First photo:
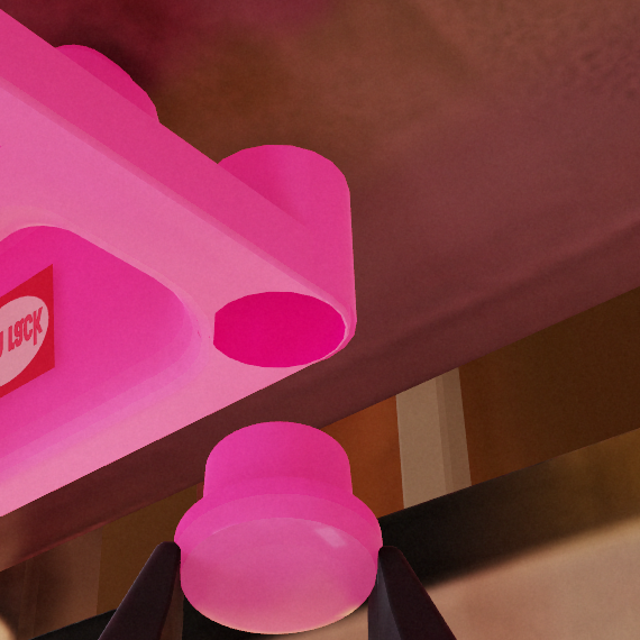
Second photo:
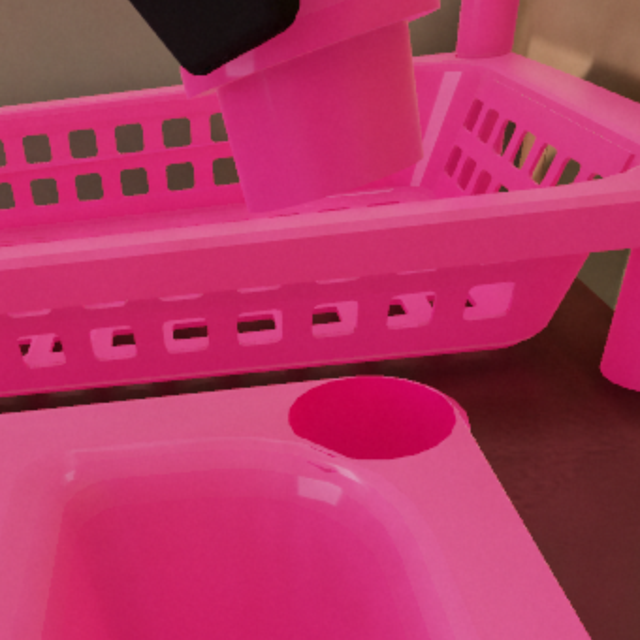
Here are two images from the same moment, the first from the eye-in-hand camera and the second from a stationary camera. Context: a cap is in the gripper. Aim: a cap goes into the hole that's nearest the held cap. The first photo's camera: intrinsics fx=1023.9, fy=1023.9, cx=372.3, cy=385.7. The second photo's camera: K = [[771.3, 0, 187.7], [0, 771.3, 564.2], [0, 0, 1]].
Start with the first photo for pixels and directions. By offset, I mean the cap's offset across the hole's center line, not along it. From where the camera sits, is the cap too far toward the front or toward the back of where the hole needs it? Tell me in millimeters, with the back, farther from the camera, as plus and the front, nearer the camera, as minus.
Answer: -7.1 mm
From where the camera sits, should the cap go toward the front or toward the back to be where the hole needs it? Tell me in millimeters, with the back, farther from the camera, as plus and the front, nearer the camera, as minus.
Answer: +7.1 mm
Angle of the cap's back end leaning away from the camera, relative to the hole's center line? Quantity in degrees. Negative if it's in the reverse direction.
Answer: -15.6
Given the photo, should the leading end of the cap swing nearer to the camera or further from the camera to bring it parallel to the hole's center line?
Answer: Nearer
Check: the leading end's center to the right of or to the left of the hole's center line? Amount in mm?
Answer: 0.1 mm right
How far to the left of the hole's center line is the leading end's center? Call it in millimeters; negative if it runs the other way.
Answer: -0.1
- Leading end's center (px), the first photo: [278, 471]
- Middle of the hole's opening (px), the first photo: [276, 331]
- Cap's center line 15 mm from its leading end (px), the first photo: [279, 550]
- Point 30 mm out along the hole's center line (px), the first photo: [277, 487]
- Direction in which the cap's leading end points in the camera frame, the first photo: [-0.07, -0.69, 0.72]
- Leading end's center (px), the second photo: [333, 183]
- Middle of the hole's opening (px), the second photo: [369, 415]
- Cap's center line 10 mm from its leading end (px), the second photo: [315, 94]
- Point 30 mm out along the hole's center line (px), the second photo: [382, 197]
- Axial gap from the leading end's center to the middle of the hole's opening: 30.8 mm
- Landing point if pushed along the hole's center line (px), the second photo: [329, 402]
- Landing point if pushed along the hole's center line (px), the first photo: [277, 307]
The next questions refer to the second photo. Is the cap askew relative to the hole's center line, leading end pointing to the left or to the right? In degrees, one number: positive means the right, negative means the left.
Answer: 13.1
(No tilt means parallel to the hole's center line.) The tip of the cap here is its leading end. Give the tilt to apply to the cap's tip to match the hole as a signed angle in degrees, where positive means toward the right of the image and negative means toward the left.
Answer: -13.1°
